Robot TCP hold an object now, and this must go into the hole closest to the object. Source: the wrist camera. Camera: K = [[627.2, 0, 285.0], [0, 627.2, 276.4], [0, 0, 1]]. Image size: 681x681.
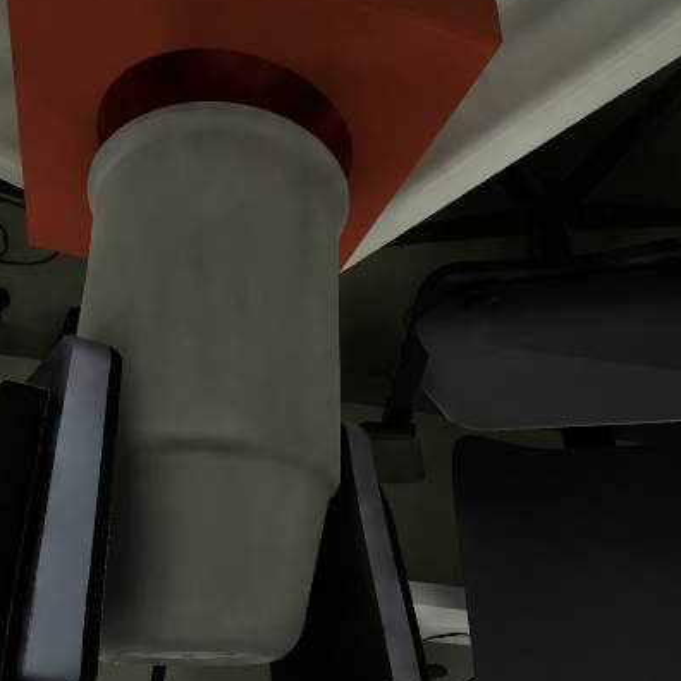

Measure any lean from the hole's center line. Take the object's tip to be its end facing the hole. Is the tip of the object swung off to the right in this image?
No.

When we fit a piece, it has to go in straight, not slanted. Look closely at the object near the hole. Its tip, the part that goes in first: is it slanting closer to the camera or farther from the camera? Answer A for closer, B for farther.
B

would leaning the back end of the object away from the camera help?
yes

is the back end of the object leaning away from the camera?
no

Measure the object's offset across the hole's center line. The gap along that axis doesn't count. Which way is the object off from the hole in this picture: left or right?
right

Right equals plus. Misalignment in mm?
0.7 mm

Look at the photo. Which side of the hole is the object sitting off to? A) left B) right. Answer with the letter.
B

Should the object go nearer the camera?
Yes

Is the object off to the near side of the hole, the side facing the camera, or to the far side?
far
